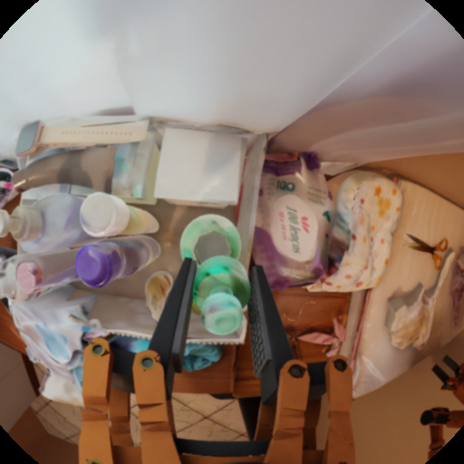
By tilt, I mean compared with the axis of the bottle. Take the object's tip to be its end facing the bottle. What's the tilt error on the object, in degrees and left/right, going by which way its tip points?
5.9° right
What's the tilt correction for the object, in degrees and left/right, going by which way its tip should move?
5.9° left
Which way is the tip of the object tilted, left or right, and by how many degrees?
Right, 5.9 degrees
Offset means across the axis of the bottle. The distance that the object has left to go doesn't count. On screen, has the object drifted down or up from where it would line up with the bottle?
Down
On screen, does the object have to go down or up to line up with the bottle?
Up
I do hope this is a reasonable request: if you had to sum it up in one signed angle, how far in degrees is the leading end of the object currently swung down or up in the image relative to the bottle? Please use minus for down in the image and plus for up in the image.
+13.6°
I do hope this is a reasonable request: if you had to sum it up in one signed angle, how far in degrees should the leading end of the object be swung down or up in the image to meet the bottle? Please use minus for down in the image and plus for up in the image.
-13.6°
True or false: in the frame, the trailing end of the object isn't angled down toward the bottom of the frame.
False
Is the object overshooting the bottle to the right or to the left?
right
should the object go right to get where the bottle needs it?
no
